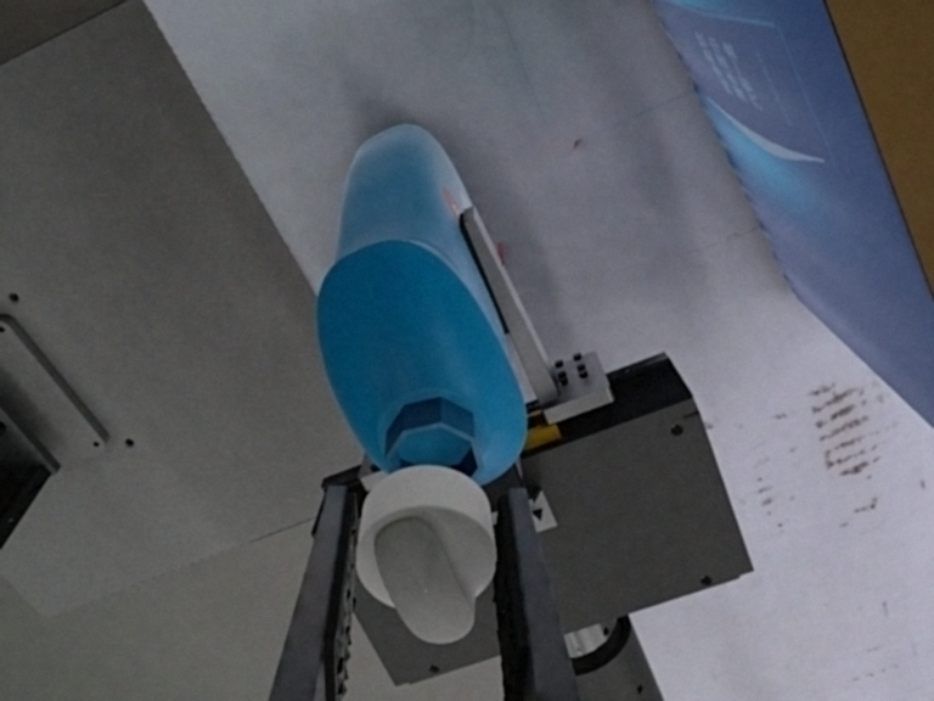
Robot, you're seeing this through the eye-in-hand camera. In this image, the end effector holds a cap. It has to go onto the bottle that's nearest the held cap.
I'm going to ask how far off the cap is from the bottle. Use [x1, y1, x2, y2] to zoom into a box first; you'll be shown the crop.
[300, 320, 600, 620]
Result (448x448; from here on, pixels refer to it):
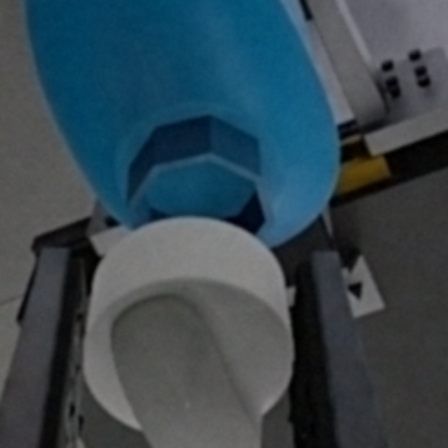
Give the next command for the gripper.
Shift the cap 2.1 mm right and 1.7 mm closer to the camera. Then guide it straight on.
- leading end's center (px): (189, 294)
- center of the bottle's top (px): (200, 214)
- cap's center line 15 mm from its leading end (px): (188, 360)
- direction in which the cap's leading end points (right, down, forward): [-0.04, -0.48, 0.88]
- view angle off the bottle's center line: 37°
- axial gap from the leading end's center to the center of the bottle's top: 19.3 mm
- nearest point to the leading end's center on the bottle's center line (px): (202, 286)
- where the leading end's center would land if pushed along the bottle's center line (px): (188, 222)
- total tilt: 0°
